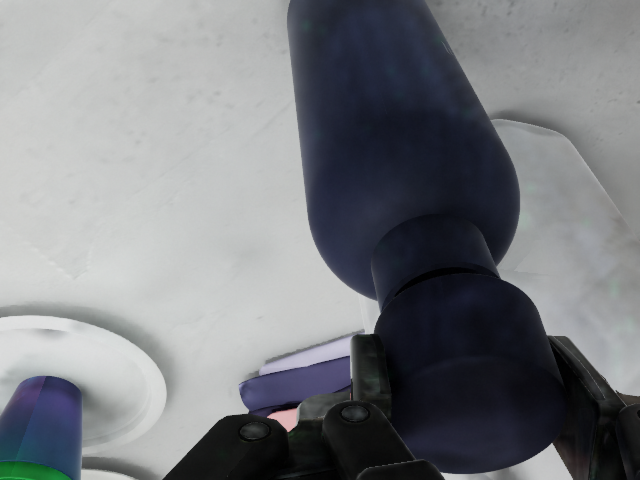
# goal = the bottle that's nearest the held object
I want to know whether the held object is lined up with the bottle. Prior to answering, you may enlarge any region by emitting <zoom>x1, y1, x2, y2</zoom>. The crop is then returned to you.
<zoom>310, 100, 640, 430</zoom>
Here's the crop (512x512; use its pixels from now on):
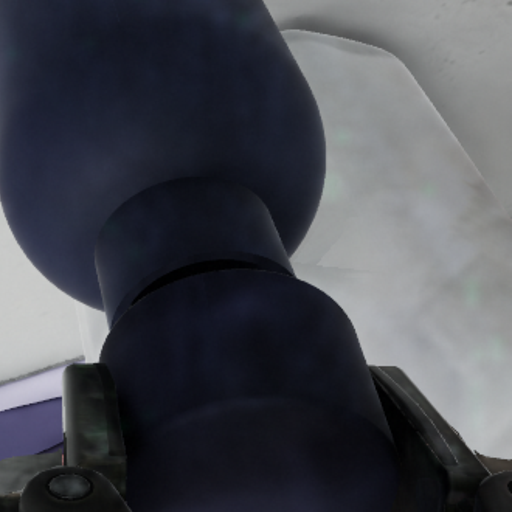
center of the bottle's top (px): [207, 323]
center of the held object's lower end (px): [225, 362]
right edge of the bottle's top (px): [304, 295]
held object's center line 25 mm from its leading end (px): [250, 487]
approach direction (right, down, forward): [-0.08, -0.65, 0.76]
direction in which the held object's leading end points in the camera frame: [0.02, -0.62, 0.79]
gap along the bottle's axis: 19.1 mm
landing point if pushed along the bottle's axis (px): [200, 282]
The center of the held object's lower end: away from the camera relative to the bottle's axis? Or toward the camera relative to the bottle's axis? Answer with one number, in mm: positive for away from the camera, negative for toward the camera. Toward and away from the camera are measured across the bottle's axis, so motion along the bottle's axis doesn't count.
-11.1
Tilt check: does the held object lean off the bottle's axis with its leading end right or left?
right
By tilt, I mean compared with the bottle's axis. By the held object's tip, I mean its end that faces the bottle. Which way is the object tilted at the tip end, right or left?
Right
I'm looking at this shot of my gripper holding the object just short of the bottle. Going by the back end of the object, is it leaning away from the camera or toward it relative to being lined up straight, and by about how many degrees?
Toward the camera, 4°
